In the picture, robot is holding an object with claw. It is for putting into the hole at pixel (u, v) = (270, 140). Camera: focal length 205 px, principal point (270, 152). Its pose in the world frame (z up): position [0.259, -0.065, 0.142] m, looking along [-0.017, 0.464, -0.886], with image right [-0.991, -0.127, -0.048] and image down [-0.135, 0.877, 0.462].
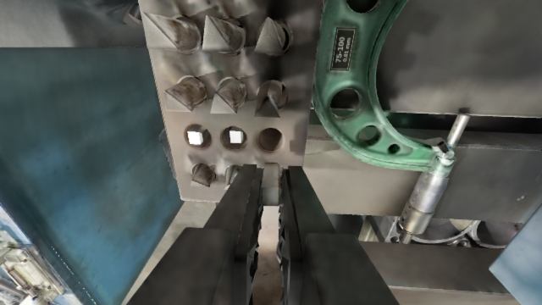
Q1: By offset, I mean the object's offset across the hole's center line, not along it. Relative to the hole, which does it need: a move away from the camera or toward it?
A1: toward
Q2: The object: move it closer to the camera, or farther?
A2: Closer
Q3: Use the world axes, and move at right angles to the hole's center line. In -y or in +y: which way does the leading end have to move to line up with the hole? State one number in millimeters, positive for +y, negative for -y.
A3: -6
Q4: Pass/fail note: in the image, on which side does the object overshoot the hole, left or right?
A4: Right
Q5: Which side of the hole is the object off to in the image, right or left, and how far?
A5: Right, 2 mm
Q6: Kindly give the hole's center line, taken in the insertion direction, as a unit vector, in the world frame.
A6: [0.00, 0.00, -1.00]
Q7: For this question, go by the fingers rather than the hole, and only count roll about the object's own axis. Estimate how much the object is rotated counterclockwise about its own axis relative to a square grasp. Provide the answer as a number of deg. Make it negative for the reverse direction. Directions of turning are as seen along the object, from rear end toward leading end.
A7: 1.9
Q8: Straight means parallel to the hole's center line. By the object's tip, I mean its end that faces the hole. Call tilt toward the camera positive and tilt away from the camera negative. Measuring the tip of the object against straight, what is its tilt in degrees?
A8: -12.7°
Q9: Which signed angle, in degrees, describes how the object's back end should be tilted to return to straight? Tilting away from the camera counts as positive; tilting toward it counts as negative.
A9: +12.7°
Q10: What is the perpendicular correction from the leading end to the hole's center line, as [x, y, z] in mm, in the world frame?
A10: [2.2, -5.6, 0.0]
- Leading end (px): (272, 169)
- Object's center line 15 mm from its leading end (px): (271, 184)
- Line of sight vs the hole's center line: 24.3°
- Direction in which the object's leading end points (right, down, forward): [0.02, -0.26, 0.97]
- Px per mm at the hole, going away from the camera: 2.0
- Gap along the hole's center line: 16 mm
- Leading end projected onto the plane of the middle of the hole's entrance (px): (273, 151)
